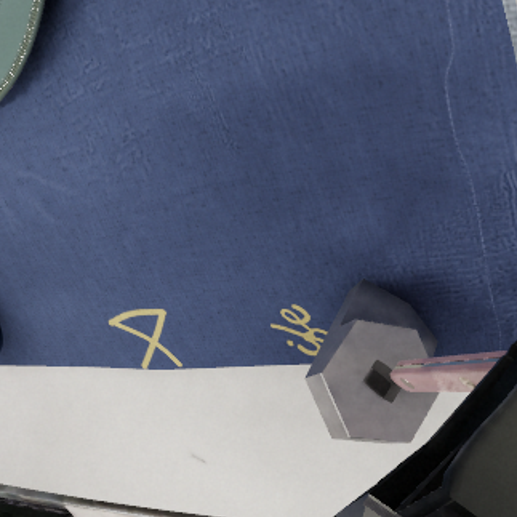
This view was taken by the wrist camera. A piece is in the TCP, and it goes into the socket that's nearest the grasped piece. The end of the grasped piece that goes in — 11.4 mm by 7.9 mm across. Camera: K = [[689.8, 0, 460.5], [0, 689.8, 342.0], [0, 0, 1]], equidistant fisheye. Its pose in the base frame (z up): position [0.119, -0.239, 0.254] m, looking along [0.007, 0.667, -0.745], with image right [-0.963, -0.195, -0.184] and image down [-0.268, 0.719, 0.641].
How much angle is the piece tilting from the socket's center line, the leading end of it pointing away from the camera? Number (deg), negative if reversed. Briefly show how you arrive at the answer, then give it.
If it were straight, the piece would be seen about 28° from end-on
It's seen about 24° from end-on
Its rear end leans 28 - 24 = 4° nearer to the camera, so its leading end points further from the camera
=> 4

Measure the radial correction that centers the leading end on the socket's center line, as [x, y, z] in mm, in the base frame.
[0.3, 0.2, 0.7]

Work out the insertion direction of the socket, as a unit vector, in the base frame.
[0.48, 0.77, -0.42]

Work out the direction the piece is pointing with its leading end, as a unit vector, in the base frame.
[0.45, 0.72, -0.52]

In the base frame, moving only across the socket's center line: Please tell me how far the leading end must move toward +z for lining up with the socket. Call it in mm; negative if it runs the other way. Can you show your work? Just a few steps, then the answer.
Move toward the bottom of the picture ≈ 0.4 mm, along [-0.48, 0.63, 0.60]
Move further from the camera ≈ -0.6 mm, along [-0.73, 0.08, -0.68]
z: 0.4 × 0.6 + -0.6 × -0.68 = 0.6 mm
=> 0.6

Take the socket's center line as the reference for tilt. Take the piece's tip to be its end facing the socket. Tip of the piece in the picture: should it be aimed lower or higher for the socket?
lower

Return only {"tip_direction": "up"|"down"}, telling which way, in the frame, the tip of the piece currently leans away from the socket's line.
{"tip_direction": "up"}

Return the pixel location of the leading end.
(400, 376)

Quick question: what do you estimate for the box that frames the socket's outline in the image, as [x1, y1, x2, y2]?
[361, 357, 405, 405]

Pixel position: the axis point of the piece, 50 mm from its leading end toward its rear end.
(461, 373)

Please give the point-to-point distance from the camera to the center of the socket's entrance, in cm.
28.7 cm

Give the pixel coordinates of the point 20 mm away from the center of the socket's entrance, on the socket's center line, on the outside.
(406, 376)

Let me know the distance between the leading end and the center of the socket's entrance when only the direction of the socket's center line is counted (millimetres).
14.1 mm

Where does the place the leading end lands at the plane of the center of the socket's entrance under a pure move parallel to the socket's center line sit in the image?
(385, 380)

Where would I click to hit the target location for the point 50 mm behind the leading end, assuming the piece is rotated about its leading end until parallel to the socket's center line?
(469, 360)

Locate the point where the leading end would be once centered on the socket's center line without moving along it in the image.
(399, 377)
